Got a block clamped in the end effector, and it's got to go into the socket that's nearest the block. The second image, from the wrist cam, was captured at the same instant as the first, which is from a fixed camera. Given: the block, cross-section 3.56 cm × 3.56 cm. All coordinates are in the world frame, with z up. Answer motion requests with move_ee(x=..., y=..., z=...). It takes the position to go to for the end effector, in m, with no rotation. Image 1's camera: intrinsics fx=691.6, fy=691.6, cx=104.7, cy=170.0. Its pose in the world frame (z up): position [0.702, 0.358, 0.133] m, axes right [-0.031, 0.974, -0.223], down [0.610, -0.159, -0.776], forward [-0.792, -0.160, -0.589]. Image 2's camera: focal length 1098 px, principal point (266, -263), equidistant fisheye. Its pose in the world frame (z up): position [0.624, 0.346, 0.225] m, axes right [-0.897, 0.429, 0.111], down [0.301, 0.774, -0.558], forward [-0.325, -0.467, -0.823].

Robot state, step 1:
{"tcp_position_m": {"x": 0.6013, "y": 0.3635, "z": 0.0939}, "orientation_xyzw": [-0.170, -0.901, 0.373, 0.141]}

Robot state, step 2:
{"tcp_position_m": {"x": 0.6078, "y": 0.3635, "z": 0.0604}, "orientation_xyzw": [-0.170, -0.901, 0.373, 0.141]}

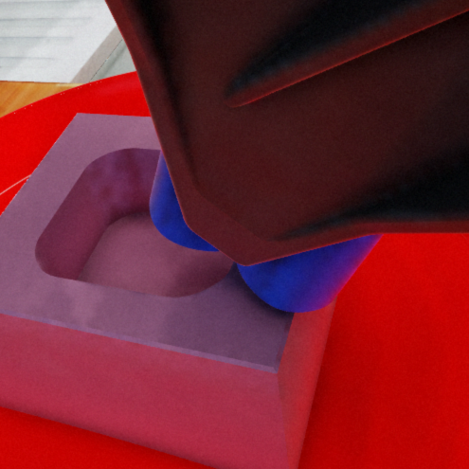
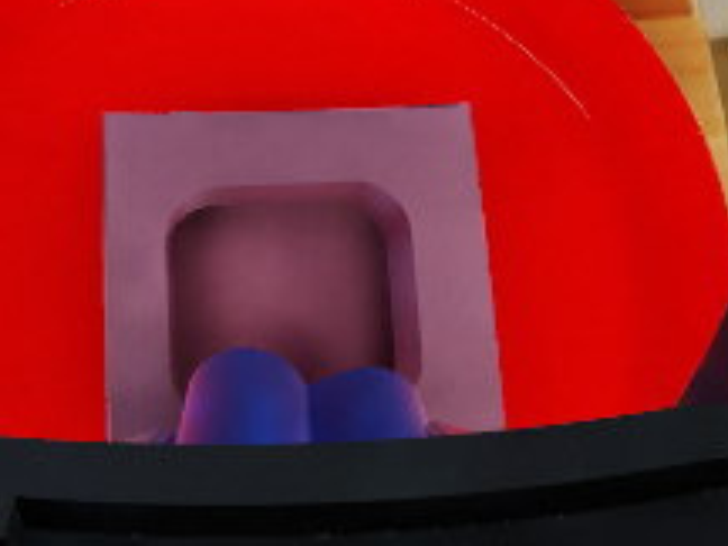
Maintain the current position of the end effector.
move_ee(x=0.6078, y=0.3635, z=0.0604)
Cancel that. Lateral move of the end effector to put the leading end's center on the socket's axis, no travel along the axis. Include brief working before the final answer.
Now at {"x": 0.6078, "y": 0.3635, "z": 0.0604}
Move by {"x": -0.0126, "y": -0.0228, "z": 0.0000}
x: 0.6078 - 0.0126 = 0.5952
y: 0.3635 - 0.0228 = 0.3407
z: 0.0604 + 0.0000 = 0.0604
Answer: move_ee(x=0.5952, y=0.3407, z=0.0604)
